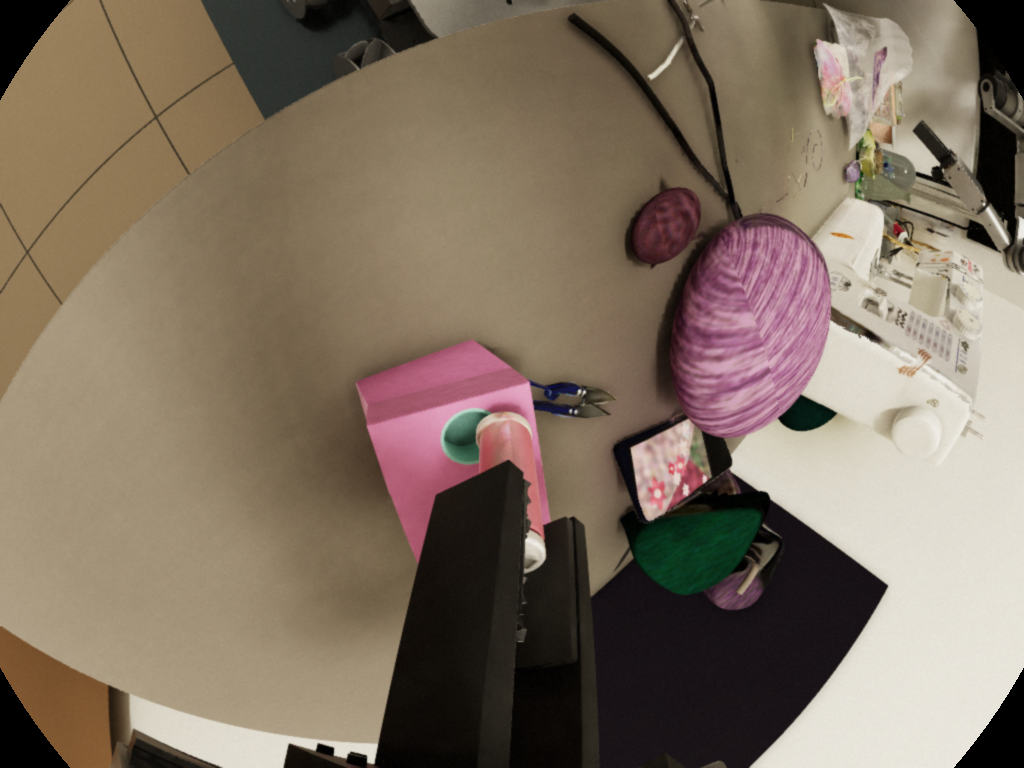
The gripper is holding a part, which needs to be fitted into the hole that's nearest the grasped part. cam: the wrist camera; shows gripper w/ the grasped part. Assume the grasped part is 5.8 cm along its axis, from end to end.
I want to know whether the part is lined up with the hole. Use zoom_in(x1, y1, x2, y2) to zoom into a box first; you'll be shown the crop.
zoom_in(420, 390, 570, 540)
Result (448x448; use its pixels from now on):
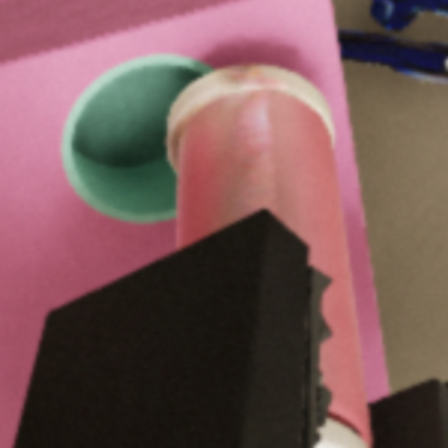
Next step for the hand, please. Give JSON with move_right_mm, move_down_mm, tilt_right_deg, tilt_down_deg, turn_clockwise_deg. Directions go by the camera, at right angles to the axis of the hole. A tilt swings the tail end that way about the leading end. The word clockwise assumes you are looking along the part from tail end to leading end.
{"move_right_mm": -10.3, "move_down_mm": 5.3, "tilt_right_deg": 15, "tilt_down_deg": -15, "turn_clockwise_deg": 0}
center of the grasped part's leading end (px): (249,125)
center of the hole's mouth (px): (155,141)
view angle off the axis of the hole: 27.3°
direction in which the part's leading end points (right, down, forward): [-0.05, -0.53, 0.84]
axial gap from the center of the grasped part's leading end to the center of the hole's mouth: 10.5 mm
